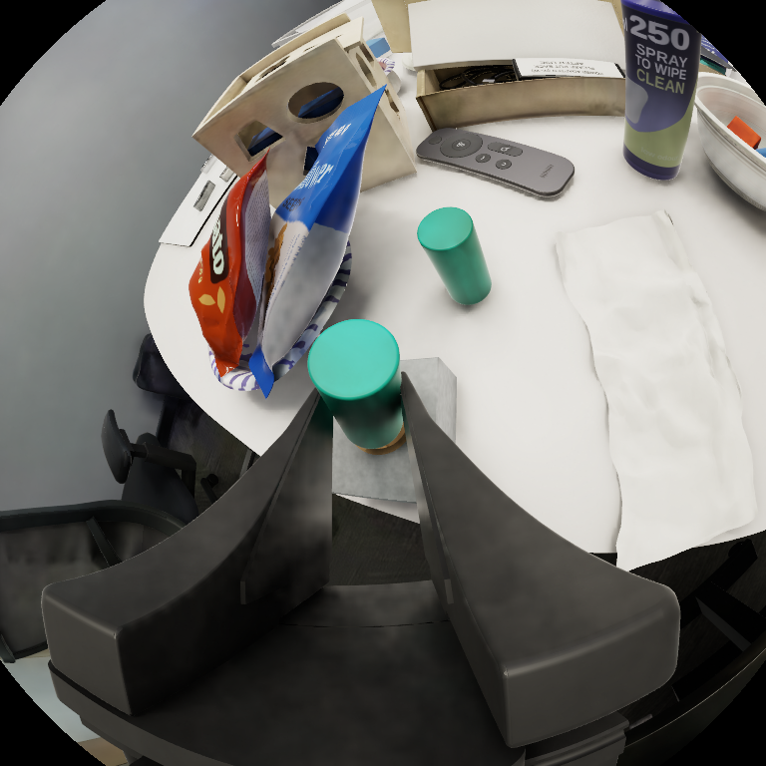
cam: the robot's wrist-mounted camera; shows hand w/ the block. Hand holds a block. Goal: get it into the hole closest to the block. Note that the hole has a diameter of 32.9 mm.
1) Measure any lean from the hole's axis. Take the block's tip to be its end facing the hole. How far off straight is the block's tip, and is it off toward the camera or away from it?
16°, away from the camera
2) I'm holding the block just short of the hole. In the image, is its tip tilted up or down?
Down
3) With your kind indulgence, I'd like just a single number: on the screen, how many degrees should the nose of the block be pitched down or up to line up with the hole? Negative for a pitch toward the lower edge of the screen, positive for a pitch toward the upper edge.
+17°
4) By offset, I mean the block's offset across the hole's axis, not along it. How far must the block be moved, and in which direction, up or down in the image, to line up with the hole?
2.6 mm up
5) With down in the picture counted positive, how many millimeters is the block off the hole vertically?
2.6 mm
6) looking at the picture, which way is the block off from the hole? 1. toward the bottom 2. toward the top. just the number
1
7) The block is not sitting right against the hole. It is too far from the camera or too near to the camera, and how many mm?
Too near to the camera, by 1.0 mm.
